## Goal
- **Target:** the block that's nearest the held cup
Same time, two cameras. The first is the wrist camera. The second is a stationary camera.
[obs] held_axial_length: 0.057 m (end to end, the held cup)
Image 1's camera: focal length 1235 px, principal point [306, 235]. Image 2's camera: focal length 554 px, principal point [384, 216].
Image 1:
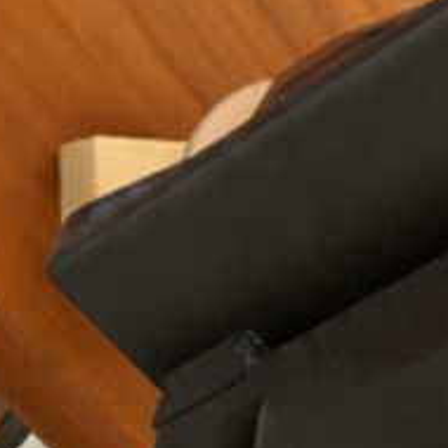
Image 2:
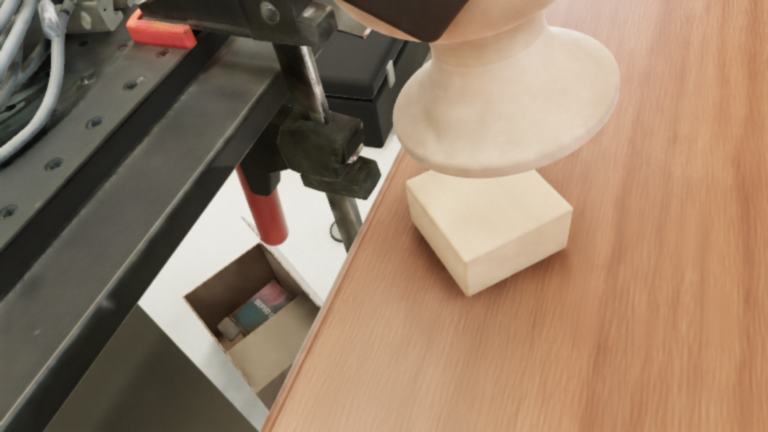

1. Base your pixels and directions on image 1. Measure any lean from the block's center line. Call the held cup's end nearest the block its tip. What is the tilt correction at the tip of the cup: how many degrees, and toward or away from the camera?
9° toward the camera
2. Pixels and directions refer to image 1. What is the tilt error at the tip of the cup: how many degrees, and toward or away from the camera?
9° away from the camera
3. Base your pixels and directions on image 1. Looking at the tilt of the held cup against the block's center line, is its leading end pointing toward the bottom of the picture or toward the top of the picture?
Up
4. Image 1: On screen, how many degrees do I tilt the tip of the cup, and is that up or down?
7°, down
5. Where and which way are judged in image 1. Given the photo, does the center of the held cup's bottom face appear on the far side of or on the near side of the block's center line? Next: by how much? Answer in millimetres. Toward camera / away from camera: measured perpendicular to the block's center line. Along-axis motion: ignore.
Far side, 5.3 mm
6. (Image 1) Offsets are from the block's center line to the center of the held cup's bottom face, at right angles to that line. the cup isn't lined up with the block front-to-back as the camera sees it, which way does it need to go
forward, toward the camera
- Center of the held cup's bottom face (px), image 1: [280, 198]
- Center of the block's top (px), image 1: [165, 214]
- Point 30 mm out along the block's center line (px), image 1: [257, 200]
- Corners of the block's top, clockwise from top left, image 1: [95, 133], [227, 143], [230, 289], [98, 290]
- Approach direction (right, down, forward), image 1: [-0.62, 0.07, 0.78]
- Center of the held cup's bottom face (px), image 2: [501, 104]
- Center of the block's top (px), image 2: [485, 193]
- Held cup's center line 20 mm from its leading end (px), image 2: [480, 8]
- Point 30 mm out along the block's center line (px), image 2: [484, 90]
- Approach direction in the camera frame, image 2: [0.14, 0.64, 0.75]
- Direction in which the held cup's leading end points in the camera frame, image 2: [0.32, 0.66, 0.68]
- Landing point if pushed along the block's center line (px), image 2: [499, 206]
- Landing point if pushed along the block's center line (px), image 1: [188, 212]
